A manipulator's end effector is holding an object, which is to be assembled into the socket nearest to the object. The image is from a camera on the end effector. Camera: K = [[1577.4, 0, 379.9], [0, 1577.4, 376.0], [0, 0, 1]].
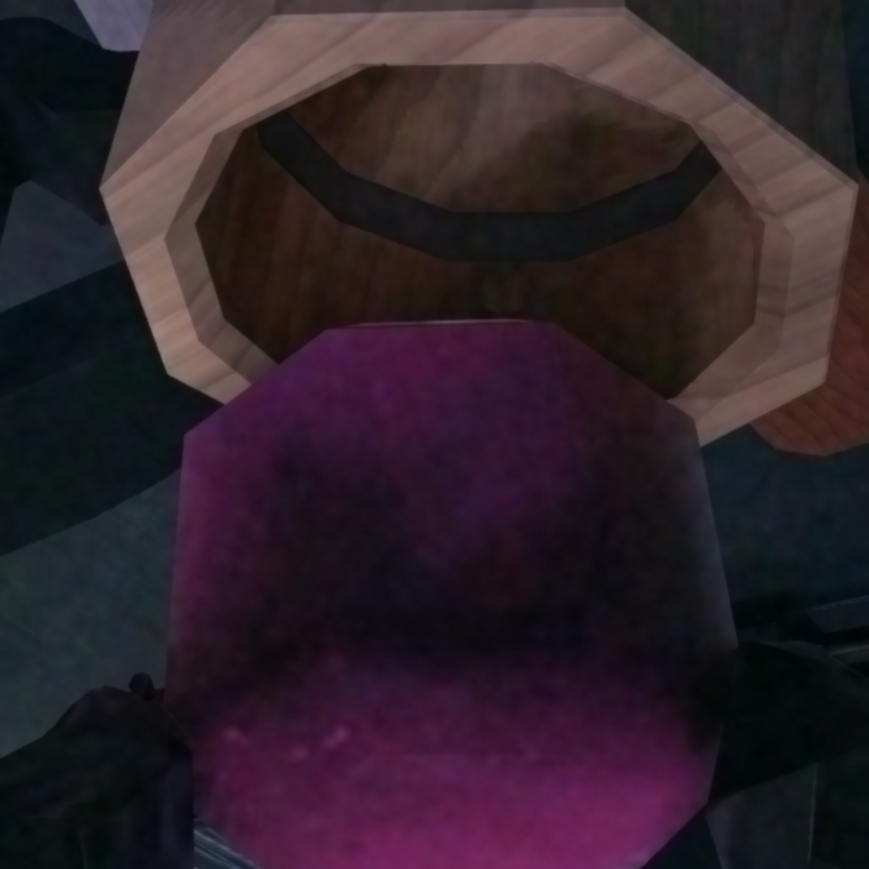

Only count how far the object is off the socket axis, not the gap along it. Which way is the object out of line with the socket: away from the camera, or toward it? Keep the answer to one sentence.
It is out of line away from the camera.

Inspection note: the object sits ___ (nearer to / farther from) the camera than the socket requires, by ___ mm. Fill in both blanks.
Farther from, 2.5 mm

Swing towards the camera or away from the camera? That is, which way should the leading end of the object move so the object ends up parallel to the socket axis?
towards

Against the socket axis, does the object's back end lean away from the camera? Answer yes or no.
no

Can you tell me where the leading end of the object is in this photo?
[435, 427]

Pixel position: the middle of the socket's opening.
[476, 288]

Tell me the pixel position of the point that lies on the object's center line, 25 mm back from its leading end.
[458, 840]

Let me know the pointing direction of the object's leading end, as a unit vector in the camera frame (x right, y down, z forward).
[-0.02, -0.76, 0.65]

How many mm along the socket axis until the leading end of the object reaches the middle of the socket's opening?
8.5 mm

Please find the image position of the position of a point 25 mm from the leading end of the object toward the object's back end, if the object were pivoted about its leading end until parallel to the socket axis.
[388, 853]

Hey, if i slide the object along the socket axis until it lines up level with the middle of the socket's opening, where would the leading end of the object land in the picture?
[447, 312]
